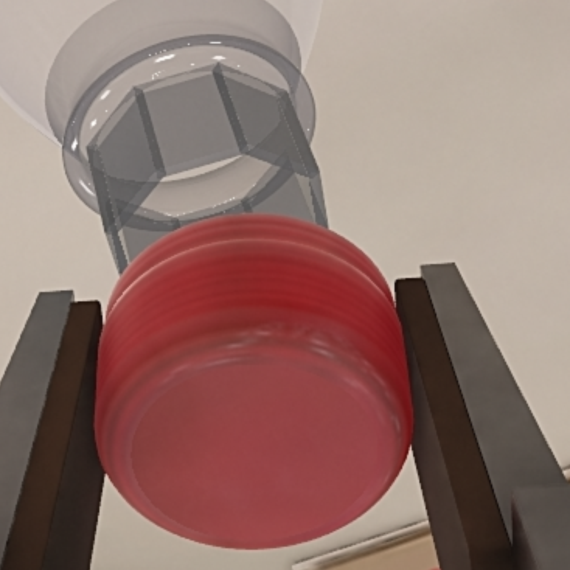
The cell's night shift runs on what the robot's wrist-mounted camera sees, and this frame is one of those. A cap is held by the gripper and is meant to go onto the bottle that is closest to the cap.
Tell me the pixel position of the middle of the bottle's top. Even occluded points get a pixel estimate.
[220, 231]

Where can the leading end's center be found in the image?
[250, 327]

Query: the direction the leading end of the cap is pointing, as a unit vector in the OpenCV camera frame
[-0.01, -0.49, 0.87]

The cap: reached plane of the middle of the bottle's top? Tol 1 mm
no

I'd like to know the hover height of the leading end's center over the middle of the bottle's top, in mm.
12

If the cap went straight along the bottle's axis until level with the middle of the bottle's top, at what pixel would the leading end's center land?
[225, 246]

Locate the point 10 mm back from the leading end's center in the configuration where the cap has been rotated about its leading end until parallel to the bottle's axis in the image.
[274, 403]

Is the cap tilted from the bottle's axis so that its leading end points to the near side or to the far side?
far side

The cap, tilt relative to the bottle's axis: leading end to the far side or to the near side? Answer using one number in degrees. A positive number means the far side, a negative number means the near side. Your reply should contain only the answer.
13

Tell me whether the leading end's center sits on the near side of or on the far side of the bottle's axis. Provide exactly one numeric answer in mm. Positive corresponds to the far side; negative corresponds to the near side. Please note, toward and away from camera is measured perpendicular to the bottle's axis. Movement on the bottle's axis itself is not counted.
3

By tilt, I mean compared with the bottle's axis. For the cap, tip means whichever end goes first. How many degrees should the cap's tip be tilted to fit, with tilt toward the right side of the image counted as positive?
-10°

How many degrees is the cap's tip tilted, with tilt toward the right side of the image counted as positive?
10°

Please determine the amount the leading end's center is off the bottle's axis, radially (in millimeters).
3
